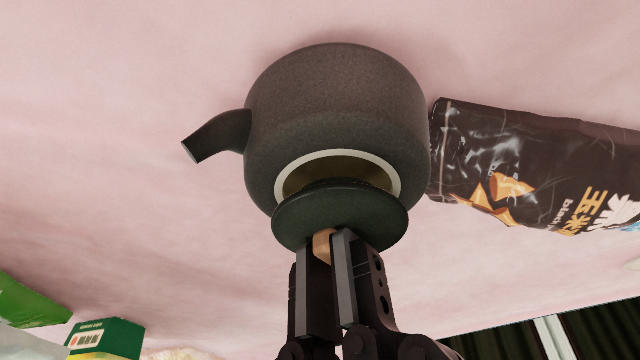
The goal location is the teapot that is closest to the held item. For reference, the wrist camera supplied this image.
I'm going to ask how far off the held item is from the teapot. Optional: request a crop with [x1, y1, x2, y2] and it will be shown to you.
[240, 40, 450, 250]
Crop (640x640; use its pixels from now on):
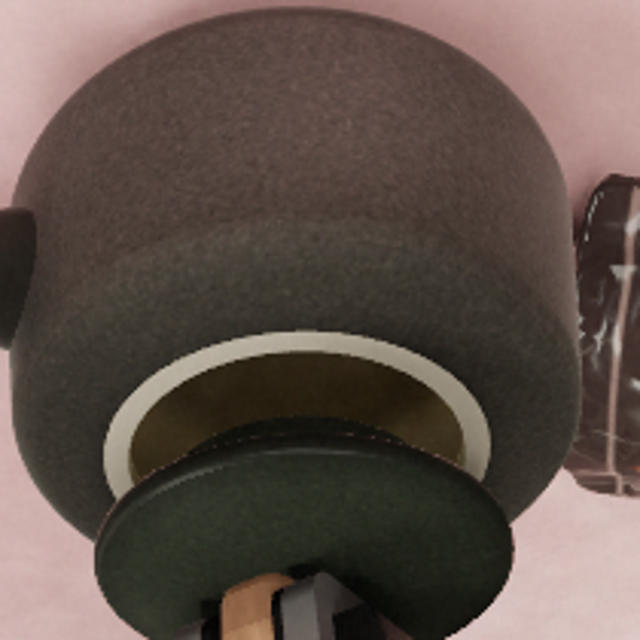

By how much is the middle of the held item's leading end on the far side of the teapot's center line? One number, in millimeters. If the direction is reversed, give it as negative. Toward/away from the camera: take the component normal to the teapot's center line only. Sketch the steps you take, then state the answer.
Leading end at [299, 504], teapot at [296, 469]
Gap along the axis ≈ 3.6 mm
Pushed straight in, it lands at [298, 485]
Its miss has a component of 15.9 px to the far side
Scale that way ≈ 3.95 px/mm
Offset = 15.9 / 3.95 = 4.0 mm
So: 4.0

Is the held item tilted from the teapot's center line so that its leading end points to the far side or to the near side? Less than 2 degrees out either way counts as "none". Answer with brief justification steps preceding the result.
Leading end at [299, 504]
10 mm back along its center line: [302, 559]
If it were straight, that would be at [302, 559]
The difference has a component of 0.0 px to the near side
At about 3.72 px/mm, that's 0.0 / 3.72 = 0.0 mm
Its back end leans asin(0.0 / 10) = 0° that way
So: none

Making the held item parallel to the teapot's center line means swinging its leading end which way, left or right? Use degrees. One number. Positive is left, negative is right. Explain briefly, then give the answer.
Leading end at [299, 504]
10 mm back along its center line: [302, 559]
If it were straight, that would be at [302, 559]
The difference has a component of 0.0 px right
At about 6.86 px/mm, that's 0.0 / 6.86 = 0.0 mm
Its back end leans asin(0.0 / 10) = 0° that way
So: 0

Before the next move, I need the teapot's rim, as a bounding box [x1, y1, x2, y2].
[128, 351, 465, 559]

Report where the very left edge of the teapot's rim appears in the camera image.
[129, 477]

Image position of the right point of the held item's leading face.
[438, 497]

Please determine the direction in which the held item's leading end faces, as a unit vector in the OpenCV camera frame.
[-0.01, -0.76, 0.64]

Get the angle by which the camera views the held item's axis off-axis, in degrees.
54 degrees

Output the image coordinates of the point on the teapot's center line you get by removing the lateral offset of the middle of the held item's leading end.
[297, 488]
